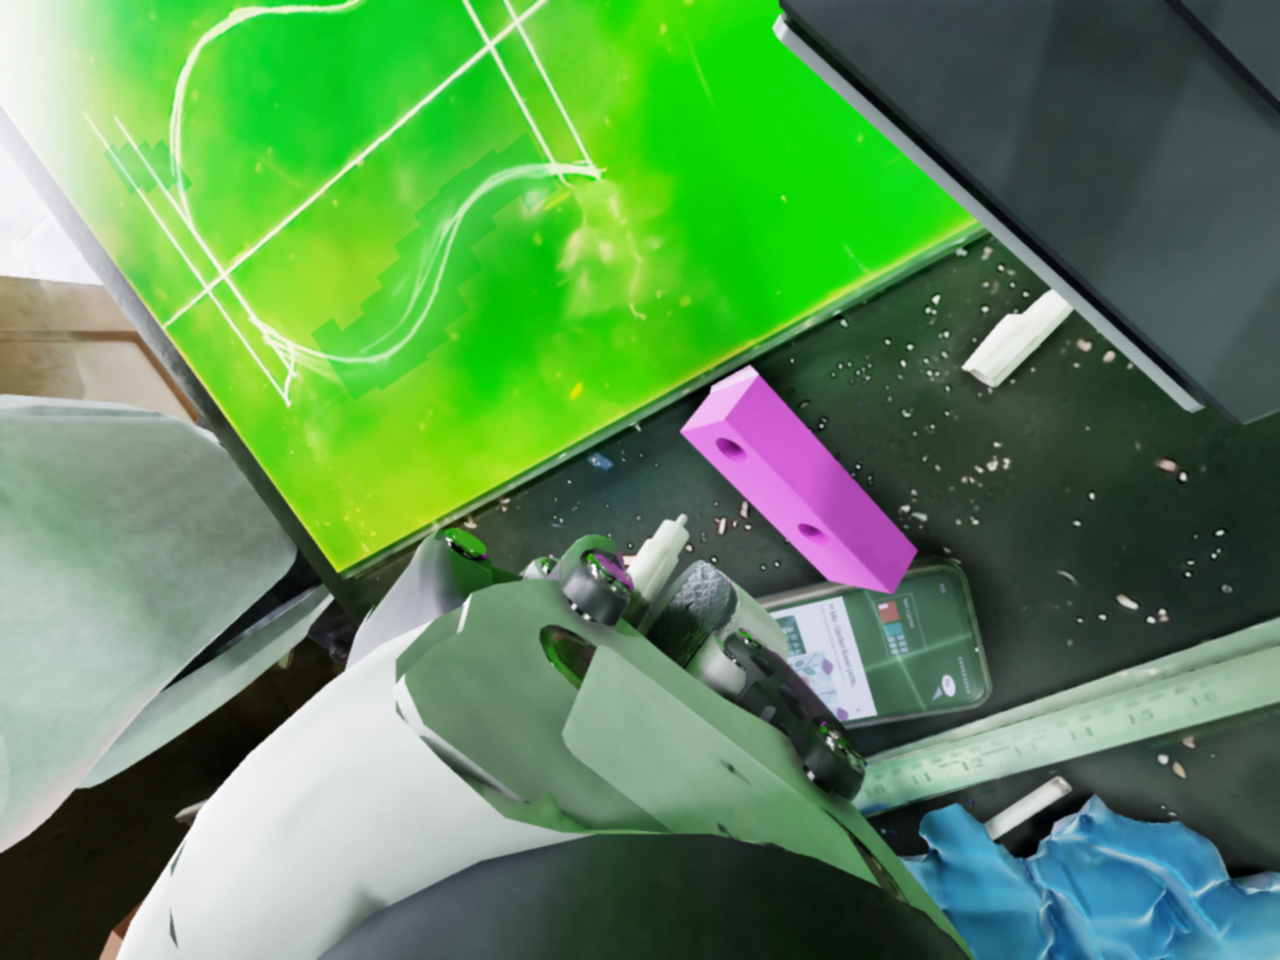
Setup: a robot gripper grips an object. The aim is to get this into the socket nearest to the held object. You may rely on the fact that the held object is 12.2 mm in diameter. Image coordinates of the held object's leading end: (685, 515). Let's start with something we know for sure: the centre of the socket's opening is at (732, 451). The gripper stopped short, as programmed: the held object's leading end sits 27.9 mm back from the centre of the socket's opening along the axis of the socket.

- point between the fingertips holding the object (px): (622, 605)
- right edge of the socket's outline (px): (747, 462)
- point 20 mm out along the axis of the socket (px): (699, 494)
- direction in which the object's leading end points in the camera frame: [0.53, -0.74, 0.41]
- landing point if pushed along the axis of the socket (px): (731, 453)
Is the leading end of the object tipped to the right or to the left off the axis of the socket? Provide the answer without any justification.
left
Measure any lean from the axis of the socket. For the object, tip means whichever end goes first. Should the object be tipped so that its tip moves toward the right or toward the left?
Its tip should move toward the right.
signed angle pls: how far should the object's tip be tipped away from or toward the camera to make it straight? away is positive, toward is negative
-8°
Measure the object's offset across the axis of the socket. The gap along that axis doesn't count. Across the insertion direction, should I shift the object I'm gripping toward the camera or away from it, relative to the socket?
I should shift it toward the camera.
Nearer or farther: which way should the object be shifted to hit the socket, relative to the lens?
Nearer
